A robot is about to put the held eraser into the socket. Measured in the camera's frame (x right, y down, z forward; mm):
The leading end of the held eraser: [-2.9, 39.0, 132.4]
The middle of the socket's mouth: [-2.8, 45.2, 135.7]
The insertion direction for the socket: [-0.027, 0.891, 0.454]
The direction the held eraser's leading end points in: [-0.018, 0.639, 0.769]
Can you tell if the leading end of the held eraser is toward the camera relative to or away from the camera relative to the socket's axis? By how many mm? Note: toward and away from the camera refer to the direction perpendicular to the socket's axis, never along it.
Toward, 0.1 mm
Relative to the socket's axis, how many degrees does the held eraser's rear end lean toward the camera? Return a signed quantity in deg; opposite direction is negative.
23
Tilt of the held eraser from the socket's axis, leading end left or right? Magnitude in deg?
0°
